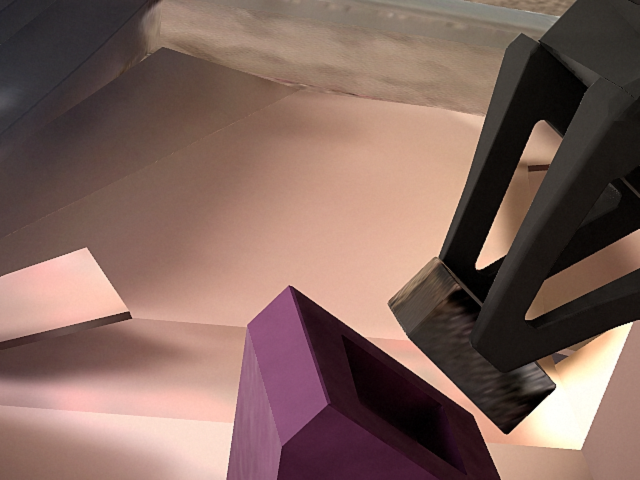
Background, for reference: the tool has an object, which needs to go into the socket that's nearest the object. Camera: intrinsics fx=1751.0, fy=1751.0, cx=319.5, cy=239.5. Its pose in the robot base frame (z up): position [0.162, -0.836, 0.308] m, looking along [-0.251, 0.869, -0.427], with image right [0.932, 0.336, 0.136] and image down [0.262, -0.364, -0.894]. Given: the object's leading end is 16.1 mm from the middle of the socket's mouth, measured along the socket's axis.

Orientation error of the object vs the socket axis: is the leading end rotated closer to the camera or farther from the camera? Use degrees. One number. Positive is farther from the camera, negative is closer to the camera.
-11
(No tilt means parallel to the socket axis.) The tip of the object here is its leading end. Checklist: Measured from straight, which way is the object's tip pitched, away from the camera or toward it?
The tip is pitched 11° toward the camera.
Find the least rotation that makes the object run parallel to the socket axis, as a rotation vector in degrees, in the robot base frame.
[9, -1, -6]
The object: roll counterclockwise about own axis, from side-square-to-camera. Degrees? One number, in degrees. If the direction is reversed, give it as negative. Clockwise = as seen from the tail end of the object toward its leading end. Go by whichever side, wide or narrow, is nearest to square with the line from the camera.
+27
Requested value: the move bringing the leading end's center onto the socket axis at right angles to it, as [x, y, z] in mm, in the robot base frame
[-0.2, 0.8, -0.1]
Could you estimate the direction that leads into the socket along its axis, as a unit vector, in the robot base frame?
[-0.54, -0.24, -0.81]
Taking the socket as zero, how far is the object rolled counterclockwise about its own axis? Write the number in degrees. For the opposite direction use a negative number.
-11
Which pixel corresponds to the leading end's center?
(444, 368)
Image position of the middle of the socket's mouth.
(403, 404)
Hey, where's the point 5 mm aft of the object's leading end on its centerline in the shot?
(457, 356)
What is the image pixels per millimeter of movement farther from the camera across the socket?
1.1
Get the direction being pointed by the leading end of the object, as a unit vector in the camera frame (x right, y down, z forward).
[-0.72, 0.69, 0.08]
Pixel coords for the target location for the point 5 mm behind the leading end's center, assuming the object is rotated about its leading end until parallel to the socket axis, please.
(457, 357)
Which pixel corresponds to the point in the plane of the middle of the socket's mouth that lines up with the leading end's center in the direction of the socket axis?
(403, 405)
